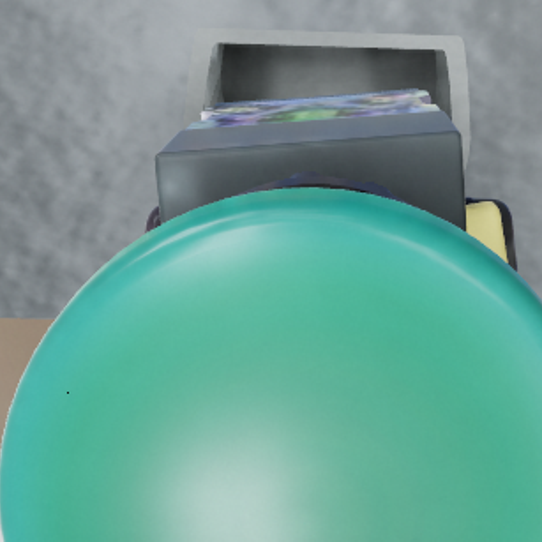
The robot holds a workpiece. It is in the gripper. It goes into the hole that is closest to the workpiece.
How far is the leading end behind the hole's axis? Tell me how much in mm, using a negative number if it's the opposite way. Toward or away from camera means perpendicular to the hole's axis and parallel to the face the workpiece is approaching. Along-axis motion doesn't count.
+2
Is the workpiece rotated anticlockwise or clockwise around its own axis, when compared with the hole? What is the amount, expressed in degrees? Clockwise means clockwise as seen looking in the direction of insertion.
Anticlockwise, 6°
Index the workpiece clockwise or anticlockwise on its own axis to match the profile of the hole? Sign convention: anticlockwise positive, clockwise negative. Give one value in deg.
-6
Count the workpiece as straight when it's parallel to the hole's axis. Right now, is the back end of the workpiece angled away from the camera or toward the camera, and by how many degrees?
Toward the camera, 16 degrees
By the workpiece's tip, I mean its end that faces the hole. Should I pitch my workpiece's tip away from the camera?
No.
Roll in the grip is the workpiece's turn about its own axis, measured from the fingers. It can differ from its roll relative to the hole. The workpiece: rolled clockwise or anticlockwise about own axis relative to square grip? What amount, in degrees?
Anticlockwise, 4°
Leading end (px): [324, 187]
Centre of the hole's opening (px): [327, 143]
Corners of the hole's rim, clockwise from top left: [197, 42], [461, 50], [443, 234], [204, 229]
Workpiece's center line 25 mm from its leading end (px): [321, 239]
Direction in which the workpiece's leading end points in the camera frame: [-0.04, -0.14, 0.99]
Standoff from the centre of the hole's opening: 11 mm
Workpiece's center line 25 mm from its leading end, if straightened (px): [321, 290]
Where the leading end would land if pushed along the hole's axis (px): [325, 154]
